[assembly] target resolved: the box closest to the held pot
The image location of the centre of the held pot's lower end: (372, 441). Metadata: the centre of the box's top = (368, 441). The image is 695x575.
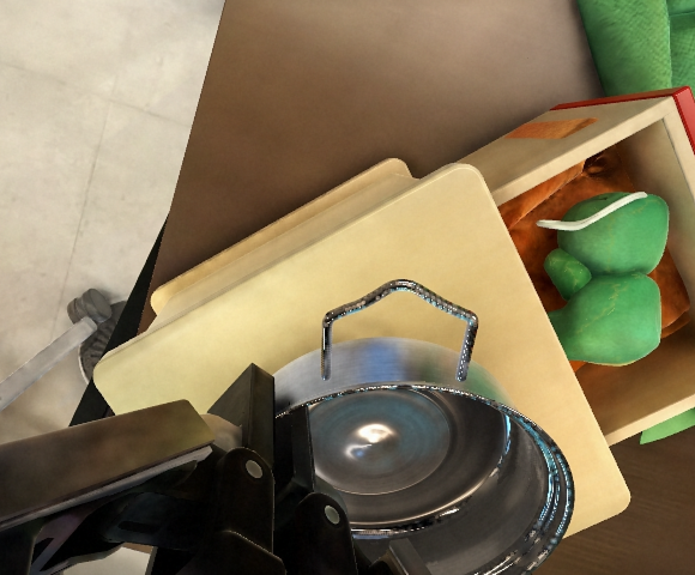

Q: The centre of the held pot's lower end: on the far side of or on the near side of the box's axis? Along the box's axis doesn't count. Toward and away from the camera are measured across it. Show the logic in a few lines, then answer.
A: Leading end at (372, 441), box at (368, 441)
Gap along the axis ≈ 20.4 mm
Pushed straight on, it lands at (363, 412)
Its miss has a component of 29.0 px to the near side
Scale that way ≈ 2.5 px/mm
Offset = 29.0 / 2.5 = 11.6 mm
=> Near side

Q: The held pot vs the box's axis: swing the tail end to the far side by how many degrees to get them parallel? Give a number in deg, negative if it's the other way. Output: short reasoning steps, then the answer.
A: If it were straight, the held pot would be seen about 31° from end-on
It's seen about 47° from end-on
Its tail end leans 47 - 31 = 16° to the far side, so its leading end points to the near side
=> -16

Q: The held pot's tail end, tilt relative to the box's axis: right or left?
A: Left
